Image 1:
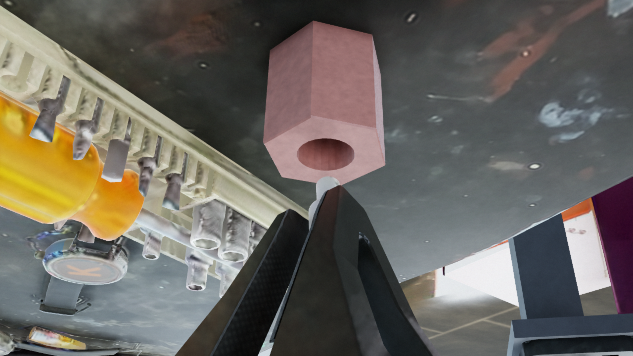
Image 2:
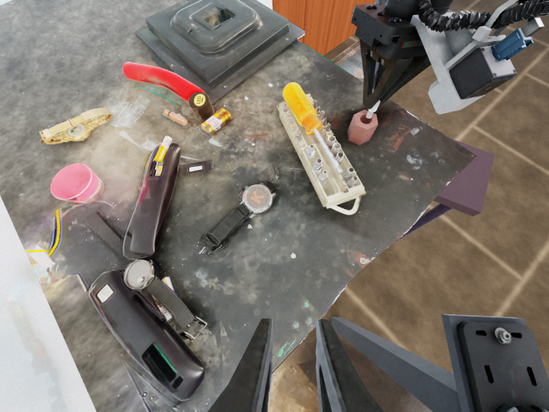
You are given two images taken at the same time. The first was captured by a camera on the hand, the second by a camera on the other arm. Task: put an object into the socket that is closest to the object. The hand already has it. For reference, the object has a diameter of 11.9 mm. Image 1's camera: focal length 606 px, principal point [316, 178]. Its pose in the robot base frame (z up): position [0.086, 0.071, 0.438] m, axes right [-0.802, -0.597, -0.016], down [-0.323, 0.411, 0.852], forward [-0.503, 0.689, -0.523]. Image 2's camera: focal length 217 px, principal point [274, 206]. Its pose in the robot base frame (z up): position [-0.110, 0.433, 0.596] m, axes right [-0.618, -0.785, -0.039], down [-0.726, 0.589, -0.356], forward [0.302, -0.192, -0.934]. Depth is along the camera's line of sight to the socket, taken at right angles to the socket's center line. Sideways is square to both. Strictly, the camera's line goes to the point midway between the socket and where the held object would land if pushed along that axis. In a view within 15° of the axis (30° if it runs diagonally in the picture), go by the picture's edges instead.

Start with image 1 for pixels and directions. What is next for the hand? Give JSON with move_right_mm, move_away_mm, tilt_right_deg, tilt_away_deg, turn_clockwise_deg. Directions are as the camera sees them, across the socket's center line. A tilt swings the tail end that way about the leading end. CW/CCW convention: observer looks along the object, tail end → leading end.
{"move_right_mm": -0.7, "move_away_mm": -3.6, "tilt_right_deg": -3, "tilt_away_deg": 17, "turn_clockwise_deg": 0}
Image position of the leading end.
[327, 184]
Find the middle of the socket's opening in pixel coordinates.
[325, 155]
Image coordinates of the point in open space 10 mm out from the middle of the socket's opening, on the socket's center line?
[325, 184]
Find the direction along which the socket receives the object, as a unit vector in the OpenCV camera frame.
[0.02, -0.85, 0.52]
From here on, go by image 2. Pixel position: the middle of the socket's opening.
[366, 119]
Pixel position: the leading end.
[368, 117]
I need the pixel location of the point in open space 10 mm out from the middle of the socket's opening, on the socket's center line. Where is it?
[368, 114]
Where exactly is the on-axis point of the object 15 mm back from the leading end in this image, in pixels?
[372, 107]
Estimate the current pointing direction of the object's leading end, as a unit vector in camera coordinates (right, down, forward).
[-0.09, 0.60, 0.80]
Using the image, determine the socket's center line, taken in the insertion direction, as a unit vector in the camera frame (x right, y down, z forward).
[0.04, 0.36, 0.93]
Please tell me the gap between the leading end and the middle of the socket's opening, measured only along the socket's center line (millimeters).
8 mm
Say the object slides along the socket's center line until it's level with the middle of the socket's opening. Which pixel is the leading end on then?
[366, 121]
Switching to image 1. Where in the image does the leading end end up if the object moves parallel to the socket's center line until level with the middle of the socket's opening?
[328, 161]
